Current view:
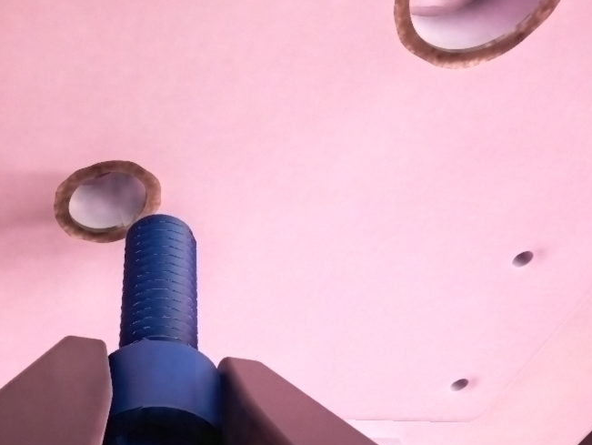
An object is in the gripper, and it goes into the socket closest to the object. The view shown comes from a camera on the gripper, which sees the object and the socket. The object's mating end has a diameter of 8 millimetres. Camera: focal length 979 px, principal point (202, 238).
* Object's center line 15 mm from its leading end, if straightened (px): (198, 339)
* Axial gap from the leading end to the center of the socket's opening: 7.4 mm
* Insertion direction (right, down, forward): [-0.29, -0.68, 0.68]
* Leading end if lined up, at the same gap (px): (122, 246)
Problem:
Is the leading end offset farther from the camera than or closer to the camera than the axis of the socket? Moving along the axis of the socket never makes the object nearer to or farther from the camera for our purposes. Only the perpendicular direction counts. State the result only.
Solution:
Farther
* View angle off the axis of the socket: 44 deg
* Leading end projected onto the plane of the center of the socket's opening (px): (144, 198)
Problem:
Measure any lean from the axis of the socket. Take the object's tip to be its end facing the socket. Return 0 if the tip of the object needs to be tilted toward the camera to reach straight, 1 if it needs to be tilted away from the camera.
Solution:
0
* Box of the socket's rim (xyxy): [68, 171, 146, 232]
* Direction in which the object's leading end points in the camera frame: [-0.02, -0.69, 0.73]
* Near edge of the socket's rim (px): (97, 174)
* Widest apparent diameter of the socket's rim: 80 px
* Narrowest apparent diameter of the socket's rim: 58 px
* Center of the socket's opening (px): (108, 203)
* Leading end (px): (160, 240)
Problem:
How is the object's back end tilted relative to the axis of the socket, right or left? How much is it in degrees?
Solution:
15 deg left
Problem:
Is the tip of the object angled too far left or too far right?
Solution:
Too far right
